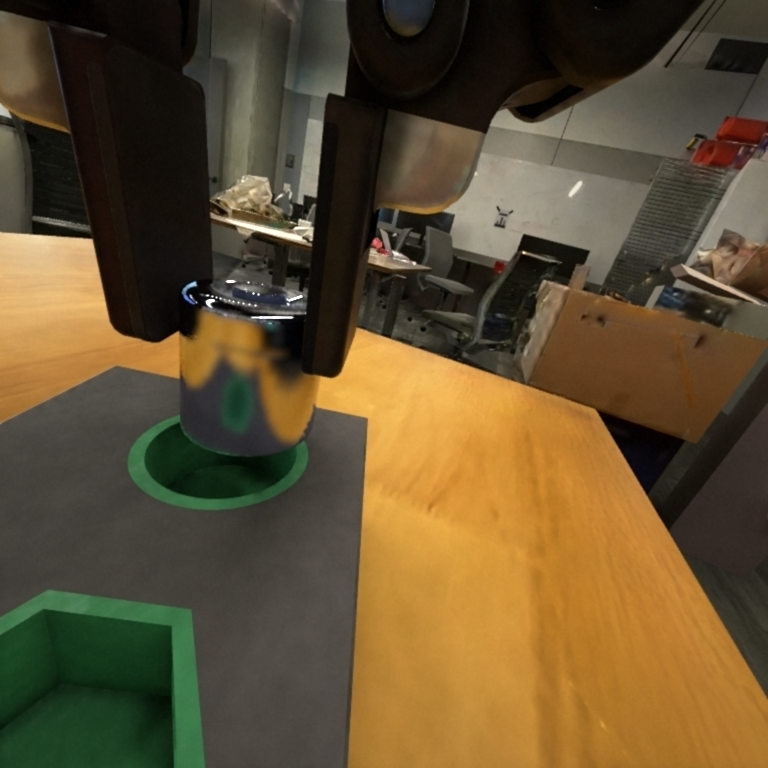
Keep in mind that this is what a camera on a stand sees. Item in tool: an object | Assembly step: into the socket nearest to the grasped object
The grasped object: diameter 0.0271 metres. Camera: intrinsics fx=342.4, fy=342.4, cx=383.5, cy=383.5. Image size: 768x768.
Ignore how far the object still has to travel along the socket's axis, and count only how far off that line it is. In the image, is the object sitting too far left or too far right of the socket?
Right
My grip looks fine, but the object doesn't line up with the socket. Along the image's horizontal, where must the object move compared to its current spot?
To the left of it.
